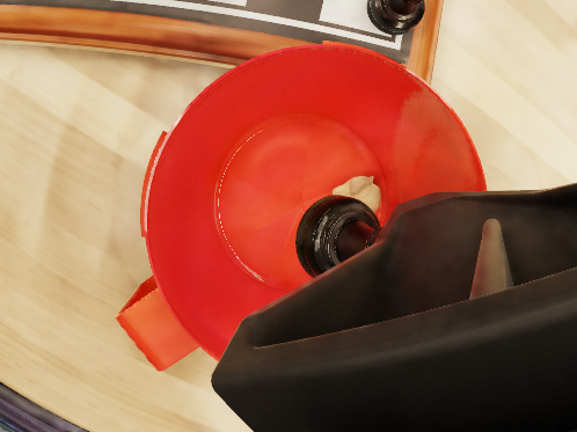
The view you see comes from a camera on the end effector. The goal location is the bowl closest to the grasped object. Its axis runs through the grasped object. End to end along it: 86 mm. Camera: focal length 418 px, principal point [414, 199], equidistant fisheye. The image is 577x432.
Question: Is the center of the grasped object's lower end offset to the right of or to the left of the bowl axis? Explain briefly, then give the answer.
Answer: Leading end at [334, 239], bowl at [330, 230]
Gap along the axis ≈ 10.8 mm
Pushed straight in, it lands at [328, 233]
Its miss has a component of 2.4 px to the left
Scale that way ≈ 2.64 px/mm
Offset = 2.4 / 2.64 = 0.9 mm
Answer: Left

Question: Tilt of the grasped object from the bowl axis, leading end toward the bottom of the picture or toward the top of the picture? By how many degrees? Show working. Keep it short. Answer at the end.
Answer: Leading end at [334, 239]
10 mm back along its center line: [351, 242]
If it were straight, that would be at [341, 245]
The difference has a component of 1.6 px toward the top of the picture
At about 3.01 px/mm, that's 1.6 / 3.01 = 0.5 mm
Its back end leans asin(0.5 / 10) = 3° that way, so its leading end points toward the bottom of the picture
Answer: Down, 3 deg

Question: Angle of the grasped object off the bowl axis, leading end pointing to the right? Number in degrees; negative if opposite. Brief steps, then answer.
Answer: Leading end at [334, 239]
10 mm back along its center line: [351, 242]
If it were straight, that would be at [341, 245]
The difference has a component of 10.4 px to the right
At about 3.0 px/mm, that's 10.4 / 3.0 = 3.5 mm
Its back end leans asin(3.5 / 10) = 20° that way, so its leading end points to the left
Answer: -20
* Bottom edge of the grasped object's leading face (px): [337, 282]
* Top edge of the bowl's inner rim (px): [329, 46]
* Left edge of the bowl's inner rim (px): [148, 241]
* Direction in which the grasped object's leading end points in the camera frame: [-0.69, -0.04, 0.72]
